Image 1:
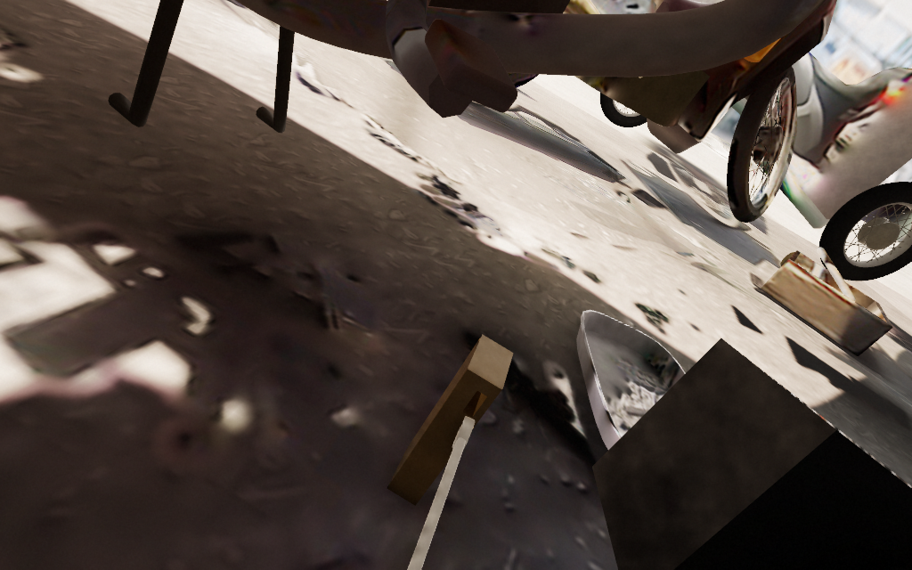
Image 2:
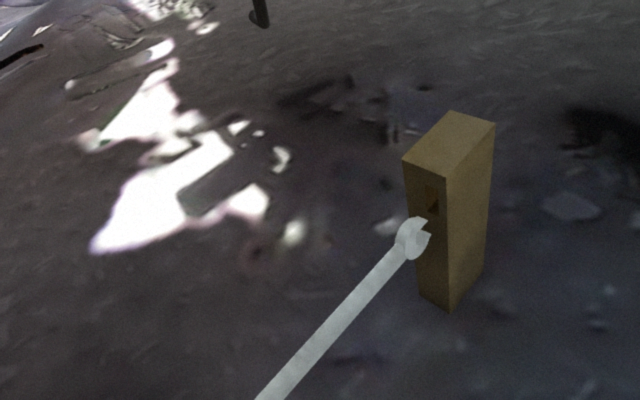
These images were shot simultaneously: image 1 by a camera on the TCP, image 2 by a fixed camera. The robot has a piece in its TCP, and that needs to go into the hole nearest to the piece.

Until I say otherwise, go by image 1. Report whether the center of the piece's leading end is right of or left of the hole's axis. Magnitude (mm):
Left, 0.1 mm

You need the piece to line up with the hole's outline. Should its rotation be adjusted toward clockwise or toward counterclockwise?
It should be adjusted toward clockwise.

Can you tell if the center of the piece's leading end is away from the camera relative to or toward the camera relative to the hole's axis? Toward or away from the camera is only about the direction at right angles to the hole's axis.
Away

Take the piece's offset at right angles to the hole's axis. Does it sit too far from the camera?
Yes.
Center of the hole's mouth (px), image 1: (474, 404)
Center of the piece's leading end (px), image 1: (467, 423)
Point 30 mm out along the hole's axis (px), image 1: (458, 448)
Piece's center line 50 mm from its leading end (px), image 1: (436, 508)
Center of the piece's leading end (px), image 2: (424, 225)
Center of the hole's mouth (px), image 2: (432, 200)
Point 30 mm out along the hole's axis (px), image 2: (382, 255)
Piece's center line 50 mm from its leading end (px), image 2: (337, 323)
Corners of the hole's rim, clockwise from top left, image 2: (424, 183), (437, 189), (439, 217), (426, 211)
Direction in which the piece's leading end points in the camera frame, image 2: [0.68, -0.63, 0.37]
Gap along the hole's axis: 7.2 mm
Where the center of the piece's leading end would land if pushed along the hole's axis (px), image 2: (435, 212)
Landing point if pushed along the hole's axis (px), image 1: (471, 413)

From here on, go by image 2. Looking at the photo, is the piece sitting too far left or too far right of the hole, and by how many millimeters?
Too far right, 3.9 mm

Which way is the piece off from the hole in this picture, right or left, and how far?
Right, 3.9 mm
